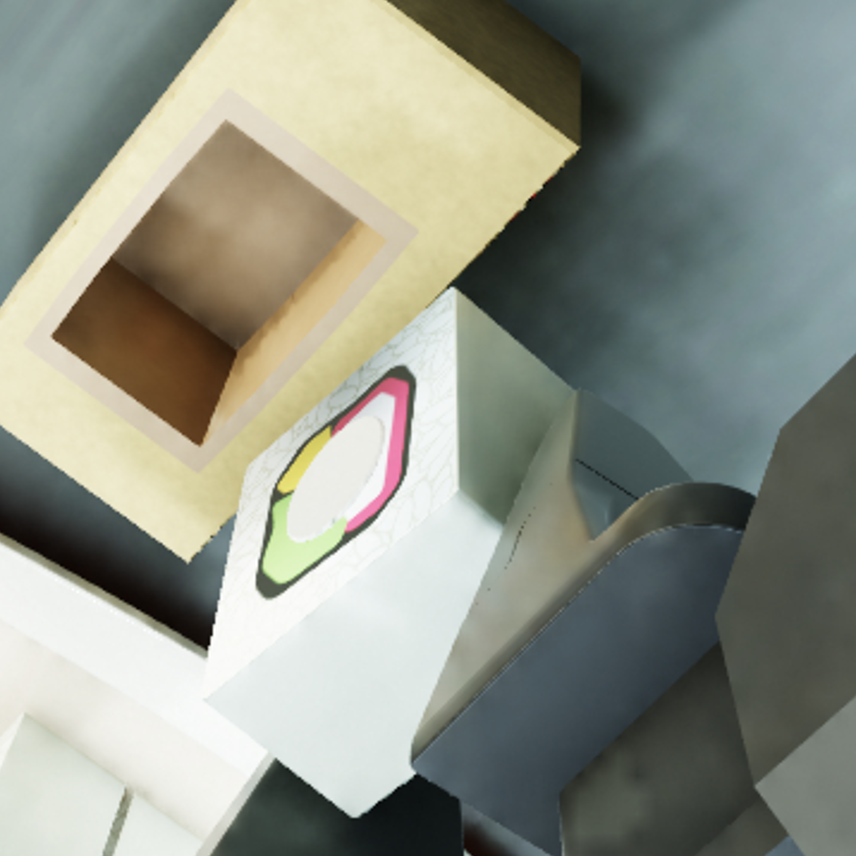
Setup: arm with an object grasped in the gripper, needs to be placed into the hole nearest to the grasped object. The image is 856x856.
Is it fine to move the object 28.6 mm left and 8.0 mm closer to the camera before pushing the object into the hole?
Not yet. Swing the object's tail end 5 degrees left, pivoting on its leading end. Turn it 6 degrees counterclockwise, as seen from its tail end. Then make that move, and push it straight in.
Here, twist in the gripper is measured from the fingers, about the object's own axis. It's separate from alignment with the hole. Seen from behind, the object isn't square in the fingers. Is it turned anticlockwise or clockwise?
clockwise
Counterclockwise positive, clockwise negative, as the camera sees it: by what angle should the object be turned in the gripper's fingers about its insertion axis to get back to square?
8°
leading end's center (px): (410, 431)
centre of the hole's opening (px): (212, 290)
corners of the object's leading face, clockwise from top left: (246, 466), (454, 282), (583, 393), (370, 567)
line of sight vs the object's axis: 36 degrees
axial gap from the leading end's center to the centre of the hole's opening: 3.5 mm
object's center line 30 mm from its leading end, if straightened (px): (379, 608)
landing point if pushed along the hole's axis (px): (413, 414)
